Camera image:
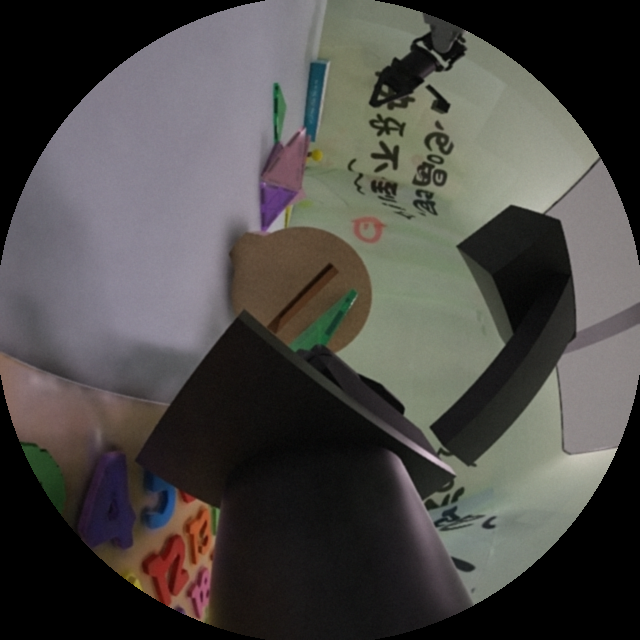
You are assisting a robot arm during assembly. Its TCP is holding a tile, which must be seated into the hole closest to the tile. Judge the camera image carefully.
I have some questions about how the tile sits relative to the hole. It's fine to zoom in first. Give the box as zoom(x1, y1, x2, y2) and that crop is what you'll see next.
zoom(230, 230, 420, 420)
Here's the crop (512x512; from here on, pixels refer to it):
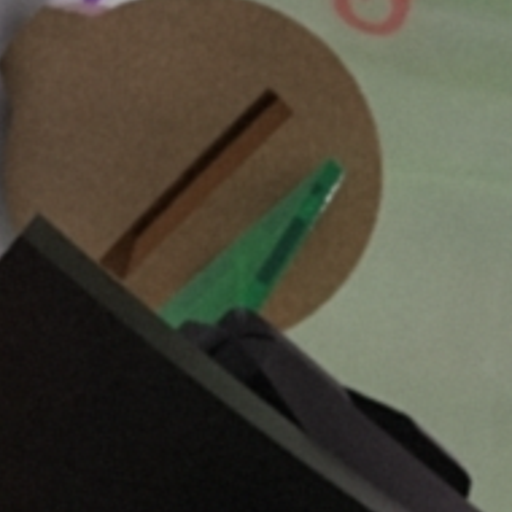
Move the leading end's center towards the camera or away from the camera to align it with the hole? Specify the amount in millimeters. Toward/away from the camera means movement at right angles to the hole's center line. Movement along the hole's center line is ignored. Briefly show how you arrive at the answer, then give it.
Leading end at (245, 244), hole at (190, 189)
Gap along the axis ≈ 13.1 mm
Pushed straight in, it lands at (243, 227)
Its miss has a component of 36.2 px away from the camera
Scale that way ≈ 3.08 px/mm
Offset = 36.2 / 3.08 = 11.8 mm
Answer: towards, 11.8 mm
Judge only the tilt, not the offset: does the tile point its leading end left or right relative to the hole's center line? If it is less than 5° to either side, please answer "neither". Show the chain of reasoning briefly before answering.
Leading end at (245, 244)
30 mm back along its center line: (244, 297)
If it were straight, that would be at (249, 293)
The difference has a component of 4.6 px left
At about 4.09 px/mm, that's 4.6 / 4.09 = 1.1 mm
Its tail end leans asin(1.1 / 30) = 2° that way, so its leading end points right
Answer: neither
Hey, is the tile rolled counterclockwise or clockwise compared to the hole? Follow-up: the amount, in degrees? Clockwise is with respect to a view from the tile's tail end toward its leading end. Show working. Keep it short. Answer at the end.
Across its leading end, its midline runs from (164, 315) to (336, 164)
Matched to the hole, that would run from (165, 315) to (335, 163)
So it's rolled about 1° clockwise
Answer: clockwise, 1°
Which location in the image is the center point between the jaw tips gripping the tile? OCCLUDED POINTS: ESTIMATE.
(188, 344)
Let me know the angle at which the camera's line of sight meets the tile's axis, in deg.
26°
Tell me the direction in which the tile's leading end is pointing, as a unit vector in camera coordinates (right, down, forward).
[0.01, -0.43, 0.90]
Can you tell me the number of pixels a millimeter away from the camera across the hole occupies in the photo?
3.1
